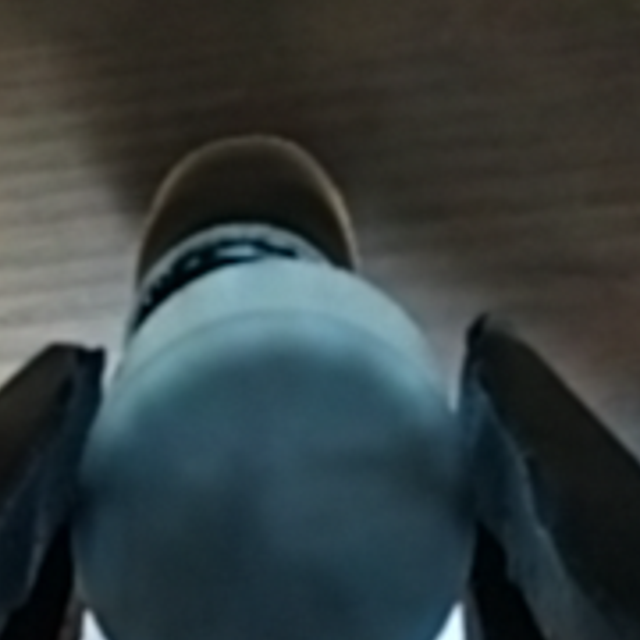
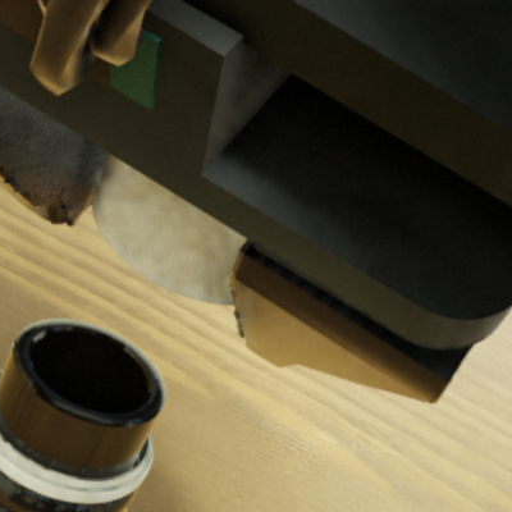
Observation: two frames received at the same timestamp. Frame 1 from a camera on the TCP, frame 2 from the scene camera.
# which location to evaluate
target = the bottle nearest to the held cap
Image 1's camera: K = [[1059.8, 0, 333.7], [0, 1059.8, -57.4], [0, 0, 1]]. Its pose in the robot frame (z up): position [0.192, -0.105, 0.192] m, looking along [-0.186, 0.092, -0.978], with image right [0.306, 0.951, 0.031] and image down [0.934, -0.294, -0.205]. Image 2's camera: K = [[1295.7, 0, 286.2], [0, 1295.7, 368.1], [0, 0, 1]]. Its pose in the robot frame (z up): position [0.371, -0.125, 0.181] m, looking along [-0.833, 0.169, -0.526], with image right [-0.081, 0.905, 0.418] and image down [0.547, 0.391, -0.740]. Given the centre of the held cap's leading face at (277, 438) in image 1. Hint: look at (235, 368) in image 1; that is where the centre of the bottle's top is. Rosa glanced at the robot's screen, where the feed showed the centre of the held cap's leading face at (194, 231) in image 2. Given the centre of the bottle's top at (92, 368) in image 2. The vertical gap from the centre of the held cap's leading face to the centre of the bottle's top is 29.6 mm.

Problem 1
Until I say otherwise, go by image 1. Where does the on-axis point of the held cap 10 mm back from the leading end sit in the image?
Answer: (276, 489)

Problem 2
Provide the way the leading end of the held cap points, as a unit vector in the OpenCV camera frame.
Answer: [-0.04, 0.09, 1.00]

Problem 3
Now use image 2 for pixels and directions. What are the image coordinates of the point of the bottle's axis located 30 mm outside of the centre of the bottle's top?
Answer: (165, 208)

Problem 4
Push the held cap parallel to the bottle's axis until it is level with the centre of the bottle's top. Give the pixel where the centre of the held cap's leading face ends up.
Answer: (119, 388)

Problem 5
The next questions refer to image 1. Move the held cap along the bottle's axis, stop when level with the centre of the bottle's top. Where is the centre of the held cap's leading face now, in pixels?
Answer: (283, 371)

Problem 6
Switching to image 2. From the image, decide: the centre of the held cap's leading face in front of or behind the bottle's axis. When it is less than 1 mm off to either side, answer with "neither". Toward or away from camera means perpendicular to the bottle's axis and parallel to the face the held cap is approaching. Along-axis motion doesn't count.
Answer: In front

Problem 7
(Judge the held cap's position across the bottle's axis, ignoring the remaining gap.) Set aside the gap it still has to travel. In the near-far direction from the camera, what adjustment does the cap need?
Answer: Move it farther from the camera.

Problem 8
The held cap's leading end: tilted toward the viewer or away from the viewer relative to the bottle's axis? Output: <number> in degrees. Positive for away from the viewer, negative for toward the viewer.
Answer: 6.8

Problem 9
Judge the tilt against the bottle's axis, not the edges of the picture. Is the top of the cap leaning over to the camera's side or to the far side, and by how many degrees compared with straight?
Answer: To the camera's side, 6.8 degrees.

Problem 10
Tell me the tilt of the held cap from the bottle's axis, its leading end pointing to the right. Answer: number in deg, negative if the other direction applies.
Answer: 1.0

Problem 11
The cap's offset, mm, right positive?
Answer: 5 mm

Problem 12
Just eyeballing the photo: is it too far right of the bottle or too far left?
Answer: It's too far right.
